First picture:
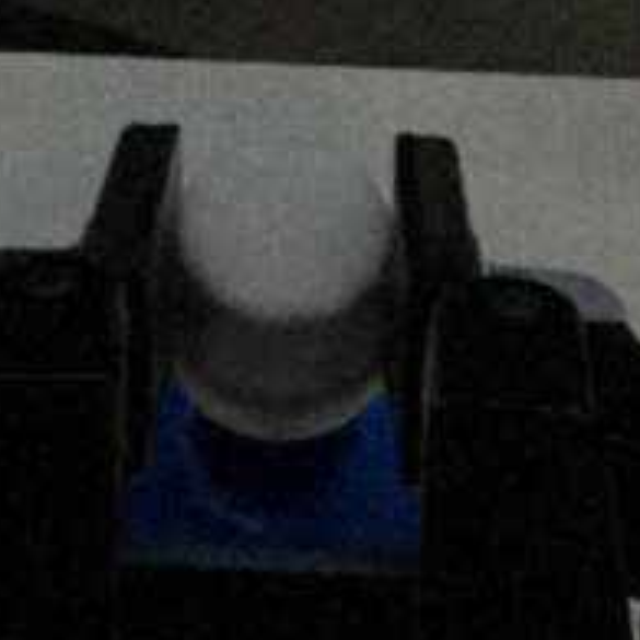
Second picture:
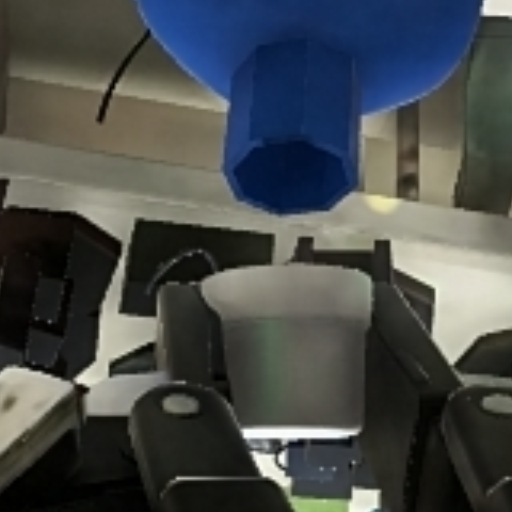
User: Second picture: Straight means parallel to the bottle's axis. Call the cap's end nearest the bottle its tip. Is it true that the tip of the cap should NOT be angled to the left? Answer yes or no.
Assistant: yes
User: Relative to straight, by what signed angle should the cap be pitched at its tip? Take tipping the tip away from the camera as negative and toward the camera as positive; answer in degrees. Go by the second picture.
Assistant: -20°
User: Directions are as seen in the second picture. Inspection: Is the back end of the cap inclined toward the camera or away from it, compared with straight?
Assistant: The back end is inclined 20° away from the camera.
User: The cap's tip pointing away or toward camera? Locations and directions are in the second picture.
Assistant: toward
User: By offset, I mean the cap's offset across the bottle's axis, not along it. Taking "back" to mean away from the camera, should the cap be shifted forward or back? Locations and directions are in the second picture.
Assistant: forward
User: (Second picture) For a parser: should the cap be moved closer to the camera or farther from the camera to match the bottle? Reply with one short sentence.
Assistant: It should be moved closer to the camera.
